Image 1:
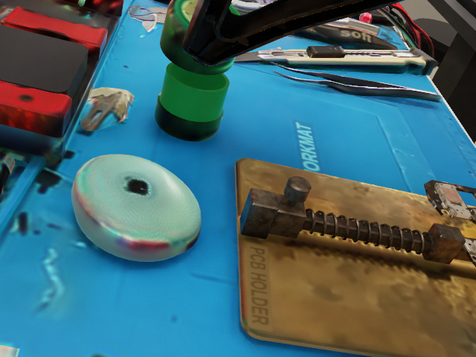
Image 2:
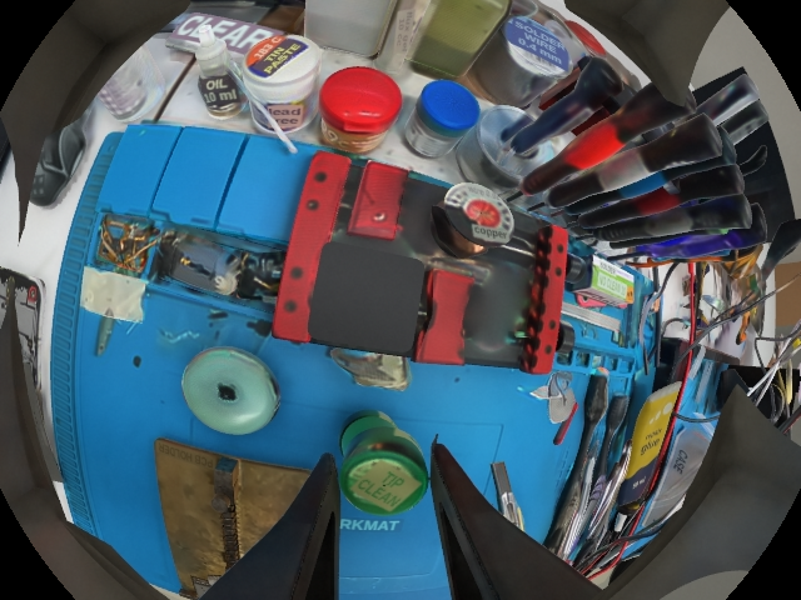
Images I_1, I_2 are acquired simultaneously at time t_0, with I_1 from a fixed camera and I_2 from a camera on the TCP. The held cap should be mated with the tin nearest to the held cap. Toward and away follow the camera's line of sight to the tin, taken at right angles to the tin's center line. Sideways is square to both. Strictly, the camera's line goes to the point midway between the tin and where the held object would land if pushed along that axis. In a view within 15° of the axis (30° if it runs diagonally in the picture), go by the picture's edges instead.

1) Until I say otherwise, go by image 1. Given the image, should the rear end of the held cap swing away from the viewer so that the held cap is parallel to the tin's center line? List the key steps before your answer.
If it were straight, the held cap would be seen about 68° from end-on
It's seen about 56° from end-on
Its rear end leans 68 - 56 = 12° toward the viewer, so its leading end points away from the viewer
Answer: Yes

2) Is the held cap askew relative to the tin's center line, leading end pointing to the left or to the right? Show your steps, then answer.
Leading end at [197, 50]
10 mm back along its center line: [203, 28]
If it were straight, that would be at [203, 26]
The difference has a component of 1.2 px to the right
At about 2.65 px/mm, that's 1.2 / 2.65 = 0.5 mm
Its rear end leans asin(0.5 / 10) = 3° that way, so its leading end points to the left
Answer: Left

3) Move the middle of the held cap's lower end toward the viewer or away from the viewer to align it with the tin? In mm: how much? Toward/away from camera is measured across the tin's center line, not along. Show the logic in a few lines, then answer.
Image 1: leading end at [197, 50], tin at [198, 75]
Image 2: leading end at [383, 462], tin at [376, 456]
Let g be the gap along the axis, d the offset away from image 1's camera, and s the offset to the right in image 1
s ≈ -2.7 mm
In image 1 it looks 9.3 mm out along the axis: 0.91 g + 0.42 d = 9.3
In image 2 it looks 1.5 mm across the axis (right is positive): 0.84 d - 0.54 s = 1.5
Solving: g = 10.2 mm, d = 0.0 mm
Answer: 0.0 mm

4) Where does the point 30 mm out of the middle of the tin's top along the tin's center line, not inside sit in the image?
[216, 3]

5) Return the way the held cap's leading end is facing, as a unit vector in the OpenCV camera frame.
[-0.30, 0.64, 0.71]

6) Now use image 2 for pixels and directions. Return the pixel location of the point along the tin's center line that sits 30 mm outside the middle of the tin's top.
[394, 495]

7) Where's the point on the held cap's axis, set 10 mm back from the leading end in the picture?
[384, 474]

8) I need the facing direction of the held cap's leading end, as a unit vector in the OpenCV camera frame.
[-0.06, 0.04, 1.00]

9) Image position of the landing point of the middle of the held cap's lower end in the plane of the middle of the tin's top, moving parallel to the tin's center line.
[378, 450]

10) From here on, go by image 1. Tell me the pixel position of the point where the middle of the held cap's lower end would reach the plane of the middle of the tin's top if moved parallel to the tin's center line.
[191, 73]
